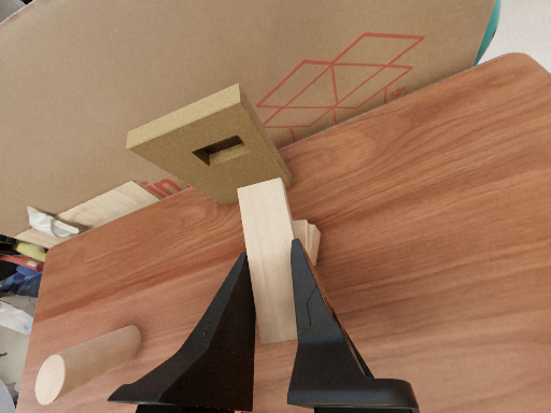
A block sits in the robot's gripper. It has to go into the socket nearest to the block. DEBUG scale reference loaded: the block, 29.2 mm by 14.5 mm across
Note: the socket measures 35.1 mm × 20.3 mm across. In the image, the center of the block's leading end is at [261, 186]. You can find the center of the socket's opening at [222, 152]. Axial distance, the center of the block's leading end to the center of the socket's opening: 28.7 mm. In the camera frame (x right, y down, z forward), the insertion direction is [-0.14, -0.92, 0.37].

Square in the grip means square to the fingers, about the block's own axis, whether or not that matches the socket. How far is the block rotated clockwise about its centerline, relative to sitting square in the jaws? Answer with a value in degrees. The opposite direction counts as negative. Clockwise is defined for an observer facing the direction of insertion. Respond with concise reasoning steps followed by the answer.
Across its leading end, its midline runs from [240, 191] to [282, 180]
Square in the fingers, that would run from [242, 193] to [281, 179]
So it's rolled about 12° clockwise
=> 12
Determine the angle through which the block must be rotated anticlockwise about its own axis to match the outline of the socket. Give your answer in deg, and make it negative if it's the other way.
7
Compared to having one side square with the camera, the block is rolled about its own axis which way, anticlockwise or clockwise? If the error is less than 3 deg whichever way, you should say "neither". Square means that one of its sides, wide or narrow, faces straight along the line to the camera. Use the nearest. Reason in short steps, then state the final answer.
Across its leading end, its midline runs from [240, 191] to [282, 180]
Square to the camera, that would run from [239, 190] to [282, 182]
So it's rolled about 11° anticlockwise
=> Anticlockwise
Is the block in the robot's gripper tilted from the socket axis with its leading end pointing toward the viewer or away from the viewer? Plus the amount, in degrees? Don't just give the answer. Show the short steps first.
If it were straight, the block would be seen about 62° from end-on
It's seen about 67° from end-on
Its back end leans 67 - 62 = 5° away from the viewer, so its leading end points toward the viewer
=> 5 deg toward
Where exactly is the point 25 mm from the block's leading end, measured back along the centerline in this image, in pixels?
[268, 222]
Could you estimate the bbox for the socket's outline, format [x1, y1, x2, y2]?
[191, 134, 251, 166]
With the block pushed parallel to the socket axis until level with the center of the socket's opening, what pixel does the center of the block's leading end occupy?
[256, 151]
